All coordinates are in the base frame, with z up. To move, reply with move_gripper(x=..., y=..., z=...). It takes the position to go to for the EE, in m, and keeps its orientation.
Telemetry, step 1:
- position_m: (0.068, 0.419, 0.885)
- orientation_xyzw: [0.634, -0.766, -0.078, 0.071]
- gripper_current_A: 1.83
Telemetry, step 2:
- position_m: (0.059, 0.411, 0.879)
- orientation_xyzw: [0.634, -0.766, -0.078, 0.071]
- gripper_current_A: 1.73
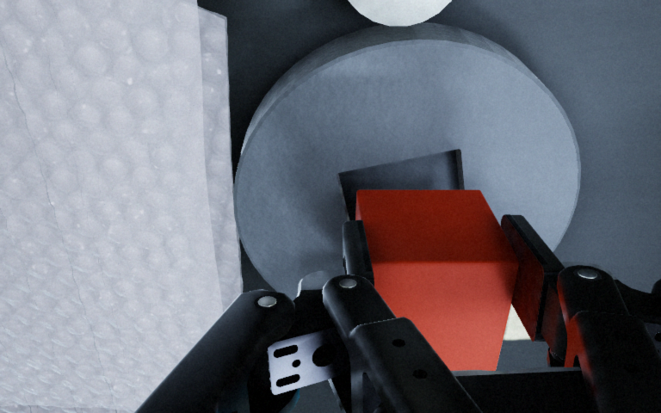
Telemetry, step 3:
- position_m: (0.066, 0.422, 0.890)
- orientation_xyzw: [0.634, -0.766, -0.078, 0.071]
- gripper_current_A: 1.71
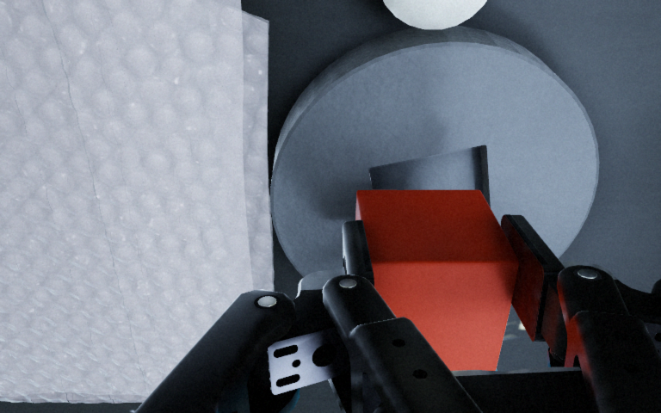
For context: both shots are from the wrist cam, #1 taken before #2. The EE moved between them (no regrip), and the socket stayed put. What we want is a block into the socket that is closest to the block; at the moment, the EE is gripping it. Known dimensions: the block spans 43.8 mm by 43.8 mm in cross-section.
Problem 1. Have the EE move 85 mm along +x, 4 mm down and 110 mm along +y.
move_gripper(x=0.151, y=0.532, z=0.886)
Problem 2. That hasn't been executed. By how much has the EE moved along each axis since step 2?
(0.007, 0.011, 0.011)
